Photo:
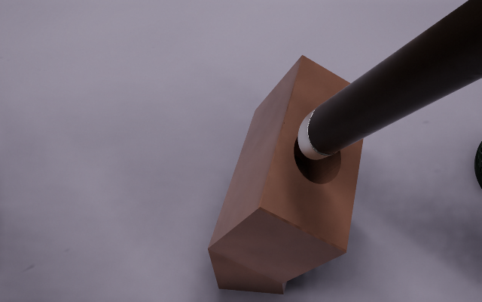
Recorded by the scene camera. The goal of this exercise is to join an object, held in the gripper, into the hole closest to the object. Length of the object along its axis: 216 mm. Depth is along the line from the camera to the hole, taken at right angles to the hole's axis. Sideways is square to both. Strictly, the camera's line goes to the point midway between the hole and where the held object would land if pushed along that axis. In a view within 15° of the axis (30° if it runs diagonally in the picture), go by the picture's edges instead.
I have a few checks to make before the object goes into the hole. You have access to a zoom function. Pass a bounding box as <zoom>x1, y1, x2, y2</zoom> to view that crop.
<zoom>140, 10, 400, 270</zoom>
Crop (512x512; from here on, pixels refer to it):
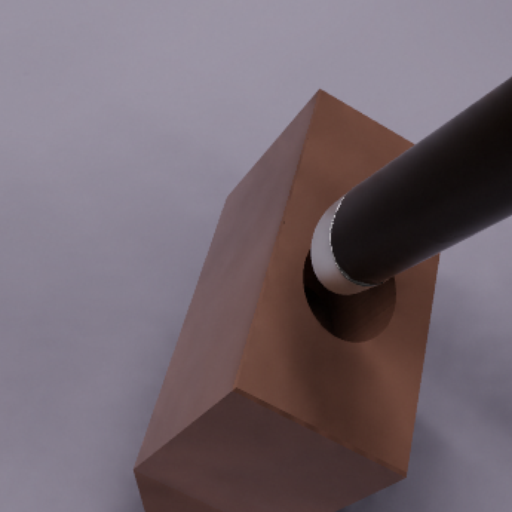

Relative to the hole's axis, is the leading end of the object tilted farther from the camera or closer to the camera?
Farther

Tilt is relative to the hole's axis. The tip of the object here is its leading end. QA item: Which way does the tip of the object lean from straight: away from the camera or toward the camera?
The tip leans 11° away from the camera.

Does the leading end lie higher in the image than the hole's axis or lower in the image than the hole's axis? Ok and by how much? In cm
Higher, 0.6 cm

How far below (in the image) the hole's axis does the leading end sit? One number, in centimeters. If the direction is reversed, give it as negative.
-0.6

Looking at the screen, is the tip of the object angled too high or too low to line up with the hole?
Too high

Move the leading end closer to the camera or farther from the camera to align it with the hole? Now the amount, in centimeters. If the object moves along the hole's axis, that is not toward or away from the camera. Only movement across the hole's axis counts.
Farther, 0.8 cm
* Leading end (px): [343, 249]
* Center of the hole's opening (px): [350, 284]
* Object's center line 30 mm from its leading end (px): [445, 187]
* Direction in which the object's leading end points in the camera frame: [-0.36, 0.28, 0.89]
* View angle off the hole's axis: 45°
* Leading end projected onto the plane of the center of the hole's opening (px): [308, 280]
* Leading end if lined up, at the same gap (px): [387, 254]
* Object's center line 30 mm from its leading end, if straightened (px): [453, 153]
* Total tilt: 13°
